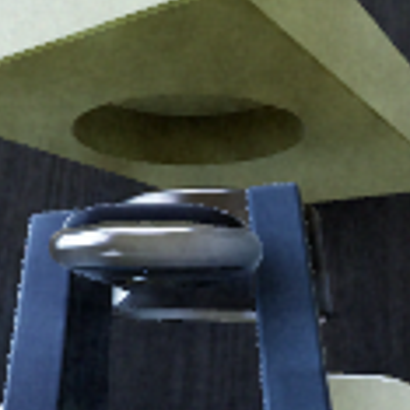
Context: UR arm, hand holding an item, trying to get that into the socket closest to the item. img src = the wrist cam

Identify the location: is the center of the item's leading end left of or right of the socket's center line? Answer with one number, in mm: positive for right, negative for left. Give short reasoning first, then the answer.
Leading end at (209, 210), socket at (188, 135)
Gap along the axis ≈ 20.0 mm
Pushed straight in, it lands at (209, 139)
Its miss has a component of 20.6 px right
Scale that way ≈ 3.63 px/mm
Offset = 20.6 / 3.63 = 5.7 mm
=> 5.7
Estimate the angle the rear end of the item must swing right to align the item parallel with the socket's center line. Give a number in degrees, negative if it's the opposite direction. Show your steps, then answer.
Leading end at (209, 210)
20 mm back along its center line: (208, 286)
If it were straight, that would be at (209, 286)
The difference has a component of 0.6 px left
At about 3.86 px/mm, that's 0.6 / 3.86 = 0.2 mm
Its rear end leans asin(0.2 / 20) = 1° that way, so its leading end points right
=> 1
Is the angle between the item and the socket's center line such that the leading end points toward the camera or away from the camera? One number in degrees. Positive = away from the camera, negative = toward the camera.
1
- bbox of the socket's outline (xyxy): [71, 94, 306, 165]
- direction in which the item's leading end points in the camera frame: [0.02, -0.95, 0.31]
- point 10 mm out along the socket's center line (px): (188, 171)
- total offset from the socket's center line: 6.6 mm
